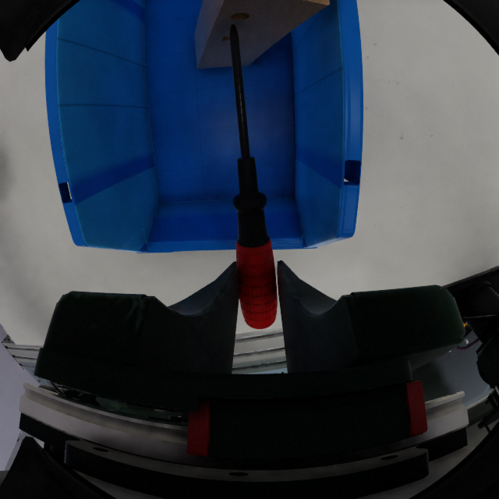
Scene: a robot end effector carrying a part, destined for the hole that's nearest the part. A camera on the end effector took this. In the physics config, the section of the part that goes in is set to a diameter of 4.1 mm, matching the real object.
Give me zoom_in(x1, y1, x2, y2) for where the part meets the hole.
zoom_in(190, 0, 290, 100)
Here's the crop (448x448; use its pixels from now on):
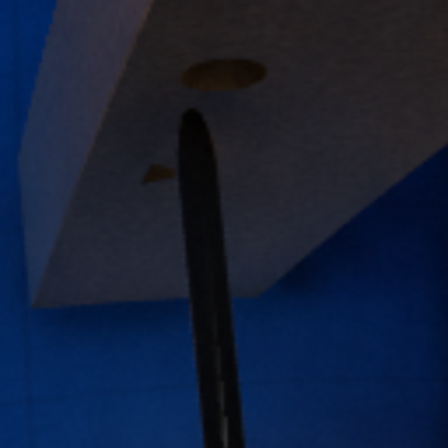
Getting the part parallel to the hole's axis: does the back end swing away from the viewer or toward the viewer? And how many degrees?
Toward, 2 deg
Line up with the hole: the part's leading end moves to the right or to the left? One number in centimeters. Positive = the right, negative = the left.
0.35
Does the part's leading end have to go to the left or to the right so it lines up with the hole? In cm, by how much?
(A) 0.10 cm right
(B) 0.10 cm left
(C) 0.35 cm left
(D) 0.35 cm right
D
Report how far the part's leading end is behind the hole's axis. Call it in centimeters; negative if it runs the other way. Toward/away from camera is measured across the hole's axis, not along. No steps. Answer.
0.39
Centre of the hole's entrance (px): (224, 75)
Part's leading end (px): (191, 110)
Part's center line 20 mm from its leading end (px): (208, 285)
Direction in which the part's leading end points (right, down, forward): [-0.09, -0.87, -0.48]
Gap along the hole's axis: 0.21 cm
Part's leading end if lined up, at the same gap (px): (225, 92)
